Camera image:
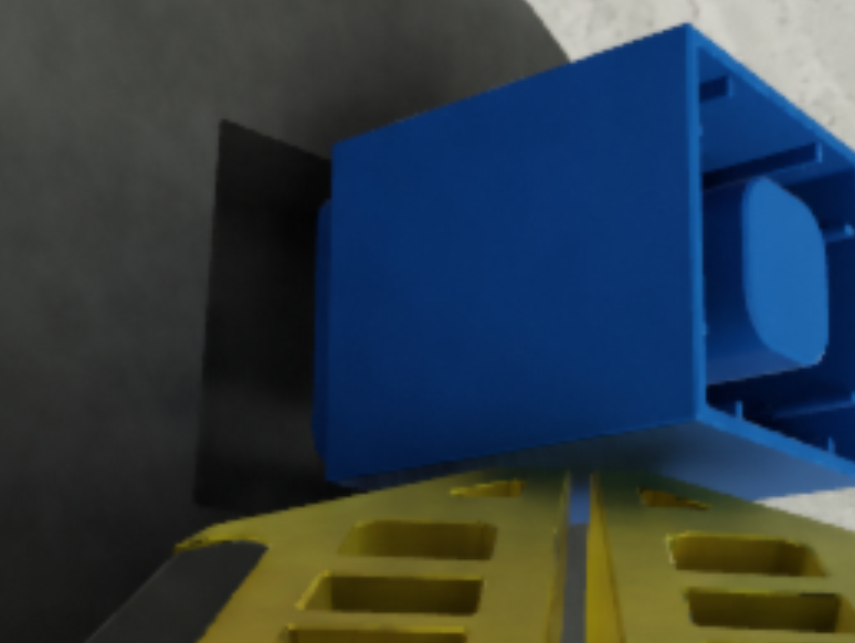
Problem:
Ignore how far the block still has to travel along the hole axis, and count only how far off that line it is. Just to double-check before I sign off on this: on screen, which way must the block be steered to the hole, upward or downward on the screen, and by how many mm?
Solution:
Upward, 1.7 mm

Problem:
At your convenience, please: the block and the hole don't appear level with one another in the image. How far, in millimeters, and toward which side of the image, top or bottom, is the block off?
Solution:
Toward the bottom, 1.7 mm

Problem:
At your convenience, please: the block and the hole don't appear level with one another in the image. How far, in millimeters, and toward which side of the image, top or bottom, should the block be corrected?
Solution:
Toward the top, 1.7 mm

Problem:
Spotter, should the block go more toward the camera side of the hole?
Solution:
Yes

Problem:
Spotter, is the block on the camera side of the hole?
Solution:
No

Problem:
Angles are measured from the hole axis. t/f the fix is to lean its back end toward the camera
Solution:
true

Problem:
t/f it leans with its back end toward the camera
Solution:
false

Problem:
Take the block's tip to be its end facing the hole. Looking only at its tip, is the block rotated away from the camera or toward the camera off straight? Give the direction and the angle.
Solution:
Toward the camera, 7.3°
